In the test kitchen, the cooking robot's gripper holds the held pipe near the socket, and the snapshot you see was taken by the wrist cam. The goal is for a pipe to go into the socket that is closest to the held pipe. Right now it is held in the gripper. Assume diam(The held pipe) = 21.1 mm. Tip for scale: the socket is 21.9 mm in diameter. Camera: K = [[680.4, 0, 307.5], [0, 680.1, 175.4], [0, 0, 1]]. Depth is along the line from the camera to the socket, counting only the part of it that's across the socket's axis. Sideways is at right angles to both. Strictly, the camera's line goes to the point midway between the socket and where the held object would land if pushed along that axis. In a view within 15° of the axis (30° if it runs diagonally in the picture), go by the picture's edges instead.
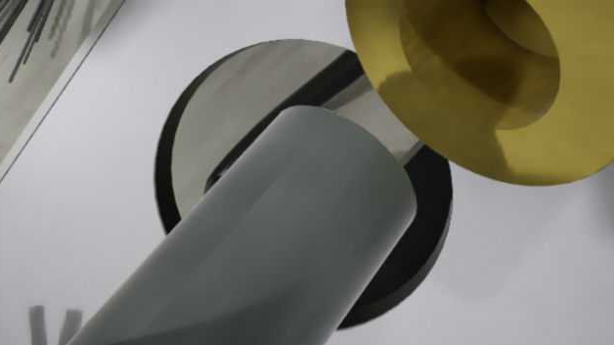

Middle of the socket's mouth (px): (473, 54)
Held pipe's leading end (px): (343, 169)
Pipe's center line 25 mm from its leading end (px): (216, 326)
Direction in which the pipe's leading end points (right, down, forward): [0.57, -0.68, 0.46]
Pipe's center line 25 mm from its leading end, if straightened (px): (197, 307)
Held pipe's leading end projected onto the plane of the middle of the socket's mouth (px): (421, 95)
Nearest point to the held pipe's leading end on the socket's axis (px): (389, 135)

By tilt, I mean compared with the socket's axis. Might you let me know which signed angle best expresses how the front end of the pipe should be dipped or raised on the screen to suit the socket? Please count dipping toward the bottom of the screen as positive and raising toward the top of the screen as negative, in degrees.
+7°

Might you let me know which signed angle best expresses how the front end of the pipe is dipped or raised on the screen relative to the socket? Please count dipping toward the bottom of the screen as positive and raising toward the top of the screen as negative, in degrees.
-7°

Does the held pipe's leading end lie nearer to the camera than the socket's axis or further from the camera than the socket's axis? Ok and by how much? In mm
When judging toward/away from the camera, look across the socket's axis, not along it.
Further, 12 mm

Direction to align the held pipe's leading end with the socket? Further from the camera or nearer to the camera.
Nearer
